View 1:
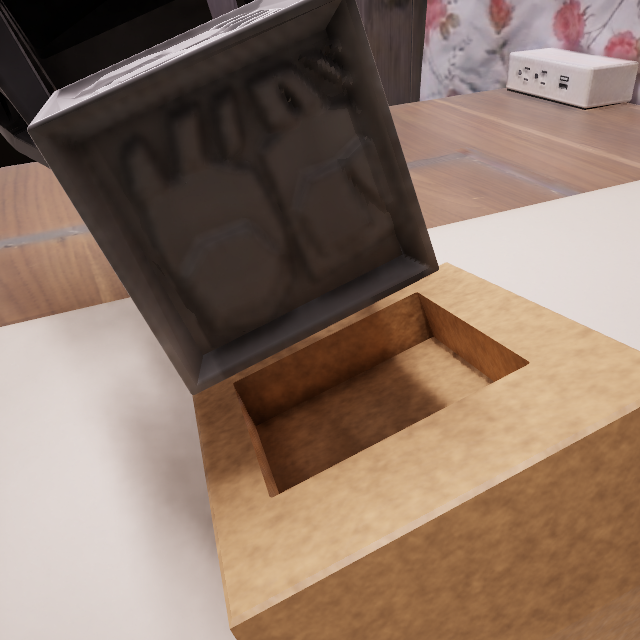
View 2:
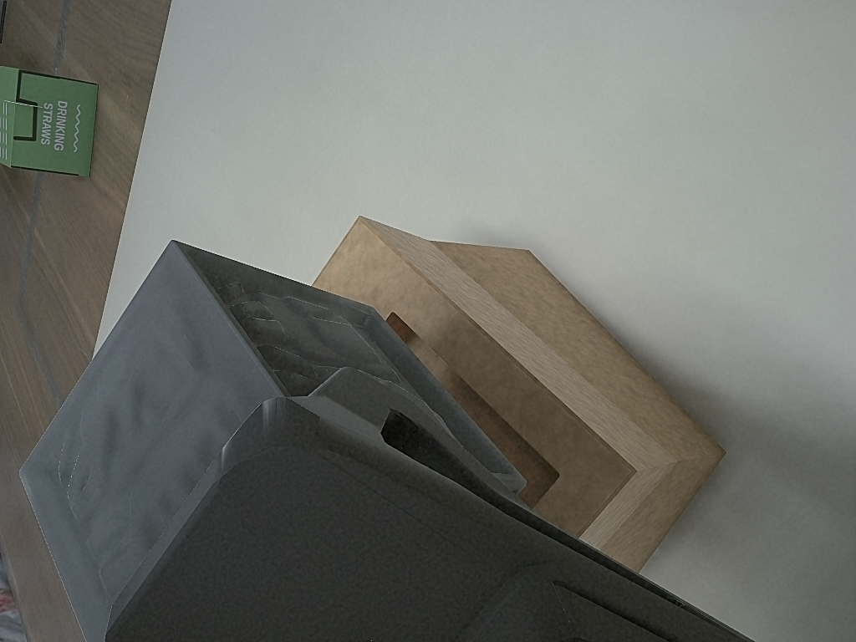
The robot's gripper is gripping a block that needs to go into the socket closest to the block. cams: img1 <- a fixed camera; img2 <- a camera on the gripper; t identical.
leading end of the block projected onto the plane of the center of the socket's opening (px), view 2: (430, 474)
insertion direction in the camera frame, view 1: [0.38, 0.85, 0.37]
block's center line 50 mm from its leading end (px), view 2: (167, 471)
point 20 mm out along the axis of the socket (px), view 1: (326, 301)
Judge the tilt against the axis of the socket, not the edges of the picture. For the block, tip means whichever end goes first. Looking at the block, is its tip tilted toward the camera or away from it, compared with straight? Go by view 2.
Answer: toward
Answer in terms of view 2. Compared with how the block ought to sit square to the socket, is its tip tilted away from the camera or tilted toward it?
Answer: Toward it
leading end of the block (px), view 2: (366, 483)
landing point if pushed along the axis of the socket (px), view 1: (328, 378)
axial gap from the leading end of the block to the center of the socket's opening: 26.6 mm
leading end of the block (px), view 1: (284, 282)
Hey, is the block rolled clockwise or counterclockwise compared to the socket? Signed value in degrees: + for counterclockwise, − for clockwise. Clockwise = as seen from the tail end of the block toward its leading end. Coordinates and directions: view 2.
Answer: -1
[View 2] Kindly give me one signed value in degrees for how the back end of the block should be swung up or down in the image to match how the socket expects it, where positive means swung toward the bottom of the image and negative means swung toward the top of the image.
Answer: +7°
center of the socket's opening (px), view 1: (358, 374)
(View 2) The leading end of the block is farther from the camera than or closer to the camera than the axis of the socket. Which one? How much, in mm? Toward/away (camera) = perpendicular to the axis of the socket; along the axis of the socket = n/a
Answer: closer, 8.4 mm
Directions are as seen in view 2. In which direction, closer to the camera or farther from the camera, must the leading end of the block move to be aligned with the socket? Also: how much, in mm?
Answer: farther, 8.4 mm
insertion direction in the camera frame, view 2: [0.50, 0.09, 0.86]
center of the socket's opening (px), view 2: (400, 478)
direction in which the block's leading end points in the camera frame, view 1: [0.35, 0.79, 0.50]
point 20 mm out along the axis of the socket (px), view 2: (352, 485)
